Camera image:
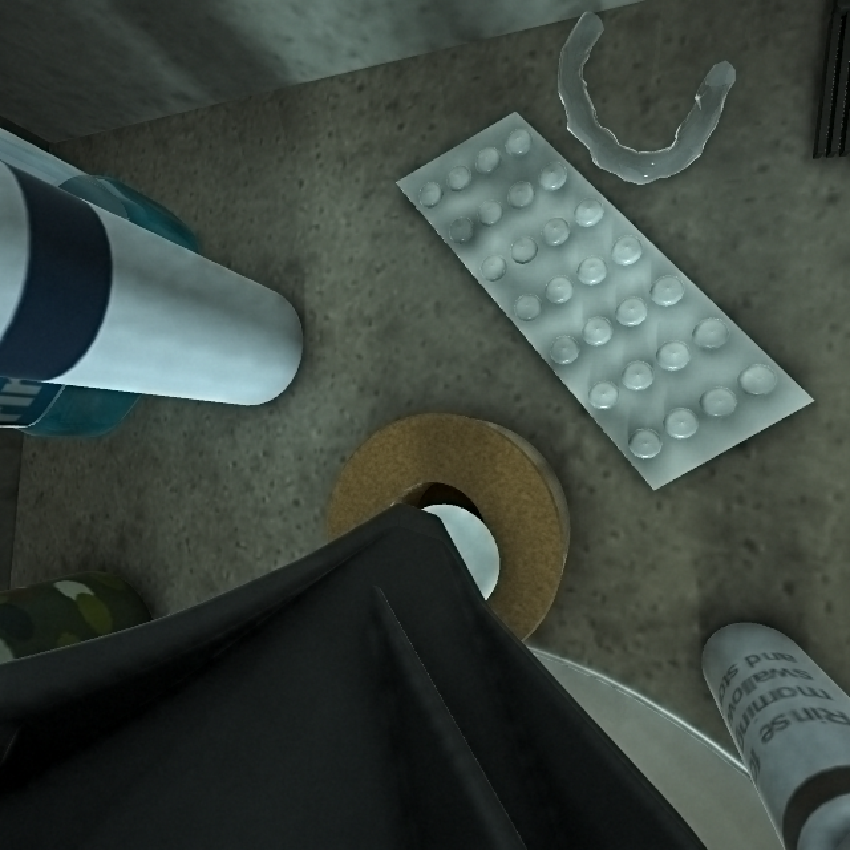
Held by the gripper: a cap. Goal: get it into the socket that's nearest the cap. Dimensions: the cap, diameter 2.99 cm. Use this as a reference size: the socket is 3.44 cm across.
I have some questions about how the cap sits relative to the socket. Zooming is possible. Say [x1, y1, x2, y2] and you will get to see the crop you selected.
[310, 430, 570, 690]
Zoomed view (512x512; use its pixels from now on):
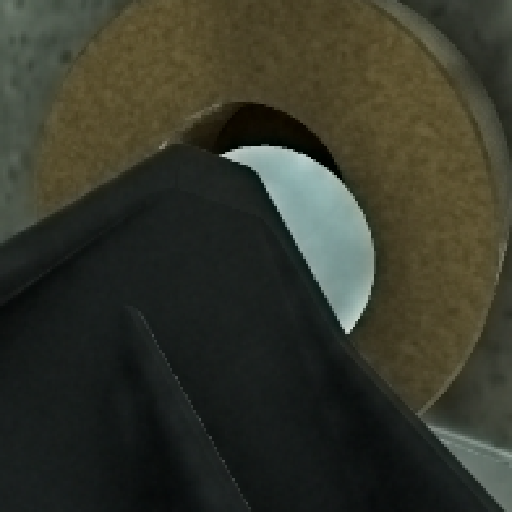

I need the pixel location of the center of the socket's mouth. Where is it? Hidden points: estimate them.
(243, 211)

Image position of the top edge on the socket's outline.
(243, 101)

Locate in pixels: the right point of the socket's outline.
(351, 220)

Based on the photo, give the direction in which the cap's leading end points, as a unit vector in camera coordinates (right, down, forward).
[0.43, -0.11, 0.90]

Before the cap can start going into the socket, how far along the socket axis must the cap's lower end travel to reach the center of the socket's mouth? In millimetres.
9.3 mm

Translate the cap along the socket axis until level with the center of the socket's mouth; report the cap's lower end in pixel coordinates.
(296, 229)

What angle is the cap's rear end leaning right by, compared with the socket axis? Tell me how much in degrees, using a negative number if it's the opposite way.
-5

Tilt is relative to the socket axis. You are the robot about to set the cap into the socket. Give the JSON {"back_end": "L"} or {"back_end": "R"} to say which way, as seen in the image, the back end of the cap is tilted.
{"back_end": "L"}

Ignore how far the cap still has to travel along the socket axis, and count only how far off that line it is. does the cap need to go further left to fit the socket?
yes

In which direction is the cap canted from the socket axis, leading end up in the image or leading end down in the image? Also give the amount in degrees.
8° up

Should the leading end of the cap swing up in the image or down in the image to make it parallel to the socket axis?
down

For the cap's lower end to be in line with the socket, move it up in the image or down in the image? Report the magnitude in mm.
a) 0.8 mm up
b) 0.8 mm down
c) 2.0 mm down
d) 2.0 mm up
d

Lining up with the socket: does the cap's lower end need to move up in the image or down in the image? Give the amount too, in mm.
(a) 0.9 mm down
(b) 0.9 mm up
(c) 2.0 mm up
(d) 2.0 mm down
c
